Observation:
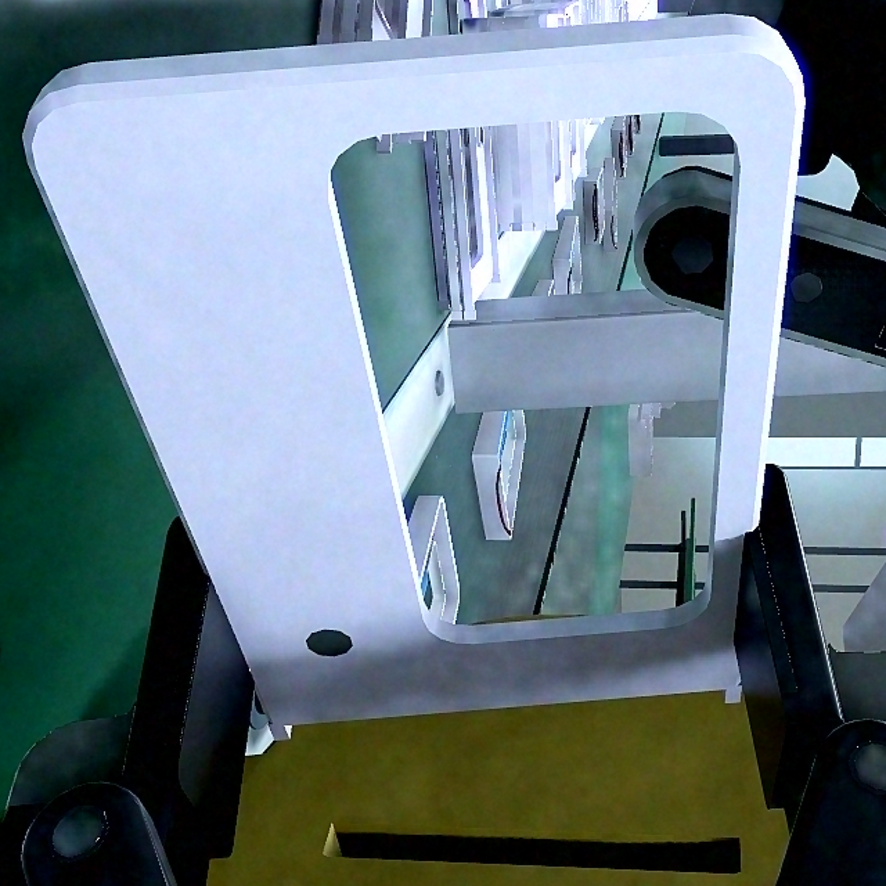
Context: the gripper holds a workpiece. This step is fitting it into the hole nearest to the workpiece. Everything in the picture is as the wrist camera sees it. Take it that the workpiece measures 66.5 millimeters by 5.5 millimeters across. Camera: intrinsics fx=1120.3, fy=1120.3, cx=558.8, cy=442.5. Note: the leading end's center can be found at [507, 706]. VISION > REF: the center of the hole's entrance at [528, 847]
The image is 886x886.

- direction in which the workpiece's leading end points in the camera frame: [0.05, 0.71, 0.70]
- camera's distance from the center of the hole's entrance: 19.2 cm
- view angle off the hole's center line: 35°

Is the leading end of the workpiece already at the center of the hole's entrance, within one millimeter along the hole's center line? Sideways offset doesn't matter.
no
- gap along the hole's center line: 34 mm
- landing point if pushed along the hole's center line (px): [529, 846]
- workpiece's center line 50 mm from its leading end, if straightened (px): [463, 421]

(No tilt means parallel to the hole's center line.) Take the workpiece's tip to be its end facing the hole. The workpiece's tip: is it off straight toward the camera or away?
Away, by 9°.

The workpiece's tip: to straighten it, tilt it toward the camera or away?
Toward, by 9°.

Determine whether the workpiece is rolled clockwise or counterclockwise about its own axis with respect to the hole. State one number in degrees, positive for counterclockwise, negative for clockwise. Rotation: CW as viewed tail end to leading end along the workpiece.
9

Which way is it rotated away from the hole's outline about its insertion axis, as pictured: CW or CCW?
CCW
